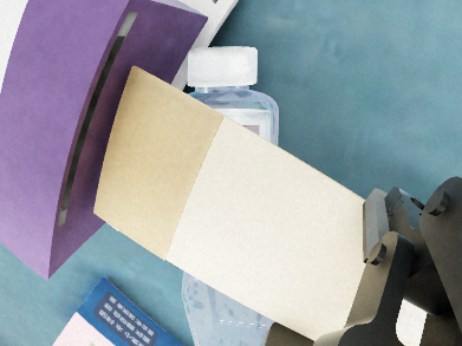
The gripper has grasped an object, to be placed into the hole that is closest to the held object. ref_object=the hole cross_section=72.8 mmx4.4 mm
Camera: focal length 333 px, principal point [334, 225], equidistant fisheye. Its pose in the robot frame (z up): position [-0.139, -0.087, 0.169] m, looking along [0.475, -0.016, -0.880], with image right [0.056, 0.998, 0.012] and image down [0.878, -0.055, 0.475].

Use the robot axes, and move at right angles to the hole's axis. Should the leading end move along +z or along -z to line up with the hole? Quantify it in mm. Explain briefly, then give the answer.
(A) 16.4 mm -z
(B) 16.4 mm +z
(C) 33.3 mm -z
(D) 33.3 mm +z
Move toward the bottom of the picture ≈ 1.1 mm, along [0.65, -0.53, 0.54]
Move to the far side ≈ -18.8 mm, along [0.42, -0.35, -0.84]
z: 1.1 × 0.54 + -18.8 × -0.84 = 16.4 mm
Answer: B

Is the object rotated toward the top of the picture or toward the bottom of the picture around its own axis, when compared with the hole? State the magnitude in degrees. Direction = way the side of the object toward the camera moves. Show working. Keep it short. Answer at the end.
Across its leading end, its midline runs from [92, 211] to [133, 65]
Matched to the hole, that would run from [90, 212] to [136, 65]
So it's rolled about 3° toward the bottom of the picture
Answer: 3° down

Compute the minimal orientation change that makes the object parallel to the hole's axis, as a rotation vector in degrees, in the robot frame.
[-3, 3, -3]

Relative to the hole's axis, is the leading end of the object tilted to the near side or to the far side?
far side

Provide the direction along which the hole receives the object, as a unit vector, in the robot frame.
[-0.64, -0.77, 0.00]

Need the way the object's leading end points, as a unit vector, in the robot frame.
[-0.59, -0.80, -0.08]

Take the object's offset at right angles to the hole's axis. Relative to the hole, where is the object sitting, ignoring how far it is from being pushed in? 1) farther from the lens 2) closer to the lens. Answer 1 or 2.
1

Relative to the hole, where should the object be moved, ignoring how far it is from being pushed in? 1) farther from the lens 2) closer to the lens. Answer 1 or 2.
2

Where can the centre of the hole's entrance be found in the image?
[83, 132]

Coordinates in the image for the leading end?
[107, 145]

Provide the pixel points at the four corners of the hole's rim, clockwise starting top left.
[117, 35], [125, 36], [67, 208], [60, 213]

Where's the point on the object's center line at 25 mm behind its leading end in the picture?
[153, 176]

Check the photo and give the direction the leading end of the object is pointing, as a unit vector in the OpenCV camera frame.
[-0.84, -0.51, -0.20]

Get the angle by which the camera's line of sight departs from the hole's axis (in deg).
62

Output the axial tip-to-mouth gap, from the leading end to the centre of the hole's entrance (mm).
3.2

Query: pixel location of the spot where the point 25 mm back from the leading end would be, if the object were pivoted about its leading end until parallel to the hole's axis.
[154, 177]

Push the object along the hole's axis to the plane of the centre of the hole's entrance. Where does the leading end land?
[101, 142]
